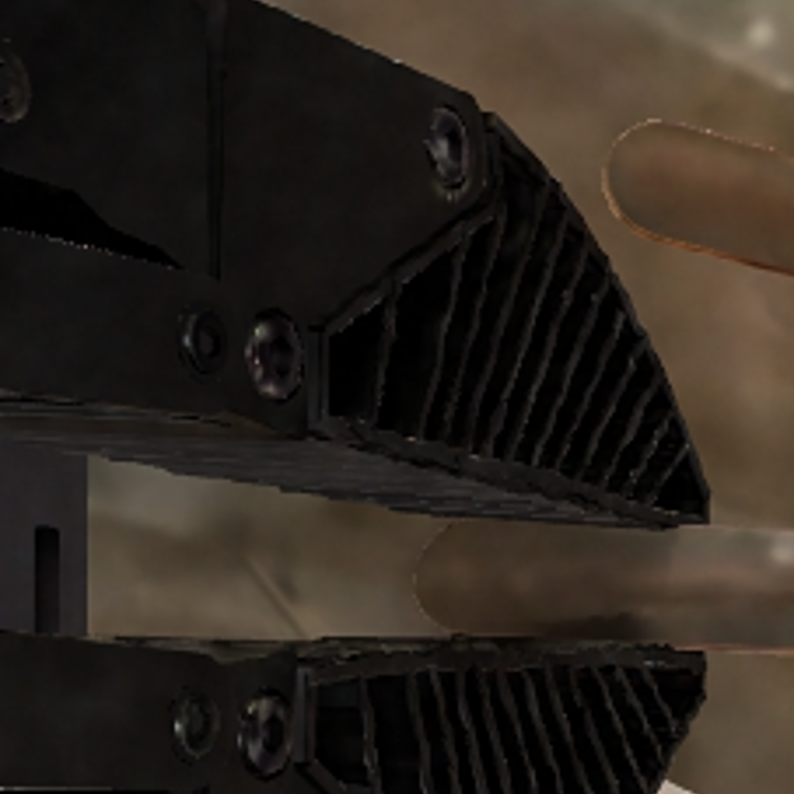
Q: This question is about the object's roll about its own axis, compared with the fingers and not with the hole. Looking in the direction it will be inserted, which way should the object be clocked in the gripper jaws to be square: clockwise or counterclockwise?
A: Counterclockwise
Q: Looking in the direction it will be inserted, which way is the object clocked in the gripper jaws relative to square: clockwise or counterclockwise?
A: Clockwise
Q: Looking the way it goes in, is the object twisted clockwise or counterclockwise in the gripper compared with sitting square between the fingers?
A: It's twisted clockwise in the gripper.
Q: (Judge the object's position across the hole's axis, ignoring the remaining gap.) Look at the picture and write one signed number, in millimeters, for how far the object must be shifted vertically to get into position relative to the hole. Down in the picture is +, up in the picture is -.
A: +2 mm
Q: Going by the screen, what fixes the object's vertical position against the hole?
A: Bring it lower
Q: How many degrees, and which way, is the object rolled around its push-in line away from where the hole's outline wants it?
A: 10.8° clockwise.
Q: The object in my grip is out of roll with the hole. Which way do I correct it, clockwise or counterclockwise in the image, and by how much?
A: Counterclockwise, by 10.8°.
